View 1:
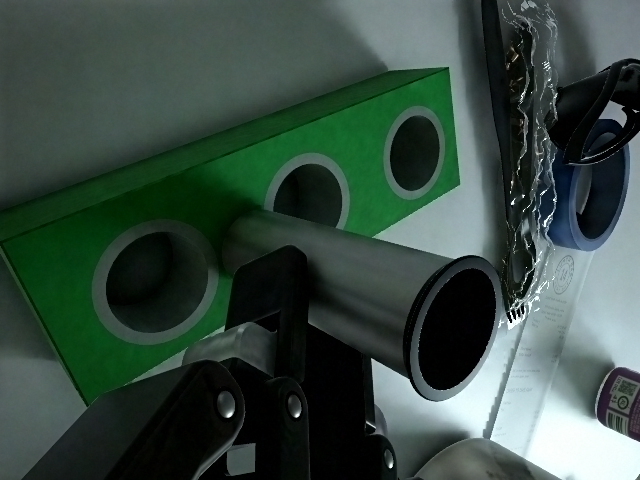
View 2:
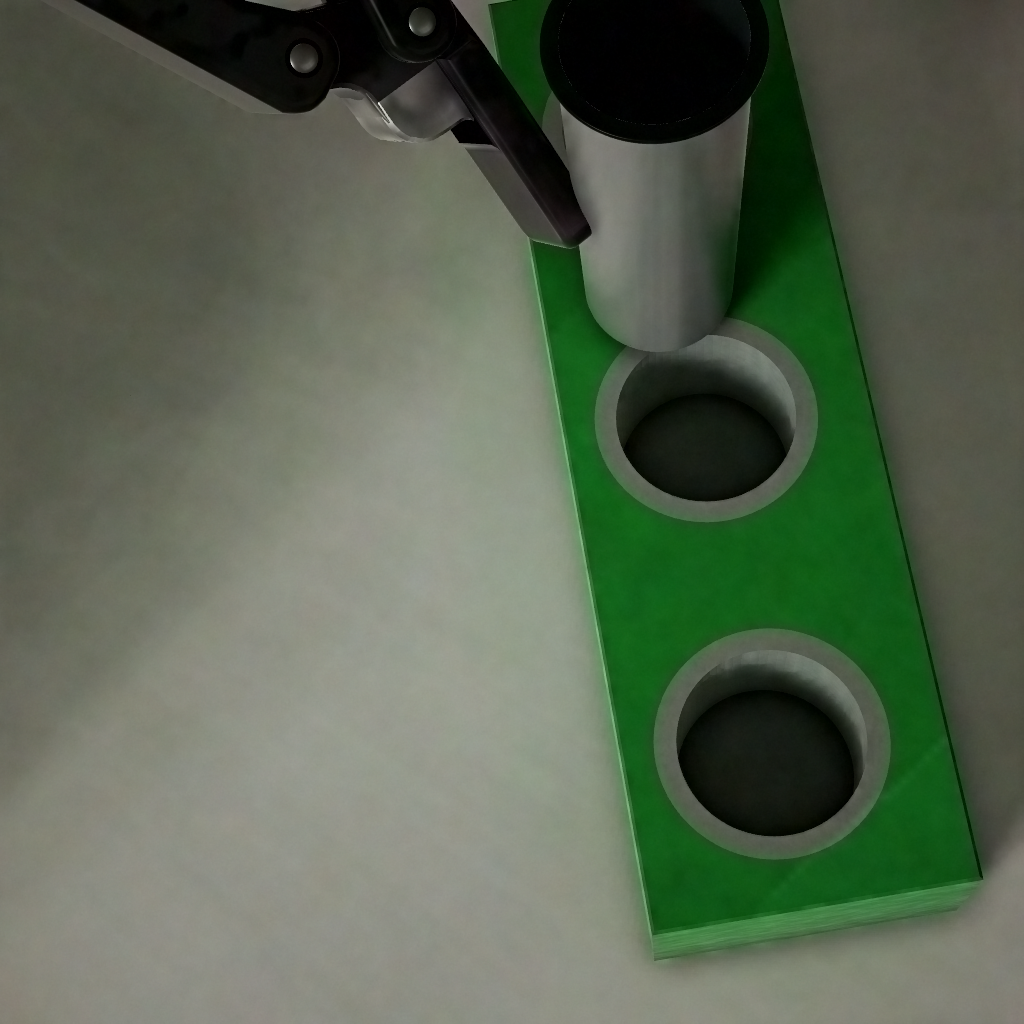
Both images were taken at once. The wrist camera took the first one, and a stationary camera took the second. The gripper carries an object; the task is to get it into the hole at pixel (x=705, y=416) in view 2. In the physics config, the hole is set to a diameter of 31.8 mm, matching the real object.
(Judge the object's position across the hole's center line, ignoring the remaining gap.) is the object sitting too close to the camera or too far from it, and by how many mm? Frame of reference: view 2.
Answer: too far from the camera, 25 mm
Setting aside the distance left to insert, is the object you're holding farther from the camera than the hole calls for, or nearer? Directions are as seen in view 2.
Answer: Farther
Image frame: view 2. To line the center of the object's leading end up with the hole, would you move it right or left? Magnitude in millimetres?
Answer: Right, 8 mm
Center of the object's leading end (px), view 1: [256, 247]
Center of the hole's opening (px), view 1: [309, 207]
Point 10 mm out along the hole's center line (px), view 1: [327, 212]
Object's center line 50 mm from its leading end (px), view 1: [358, 289]
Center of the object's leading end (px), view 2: [658, 285]
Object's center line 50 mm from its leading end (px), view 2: [655, 149]
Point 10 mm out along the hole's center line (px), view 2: [706, 395]
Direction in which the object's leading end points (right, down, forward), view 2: [0.08, 0.32, 0.94]
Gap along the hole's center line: 2 mm
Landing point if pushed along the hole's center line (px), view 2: [658, 289]
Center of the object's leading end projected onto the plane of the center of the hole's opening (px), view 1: [253, 246]
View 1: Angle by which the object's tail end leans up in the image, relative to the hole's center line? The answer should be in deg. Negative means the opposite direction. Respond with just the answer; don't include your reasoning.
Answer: 0.1
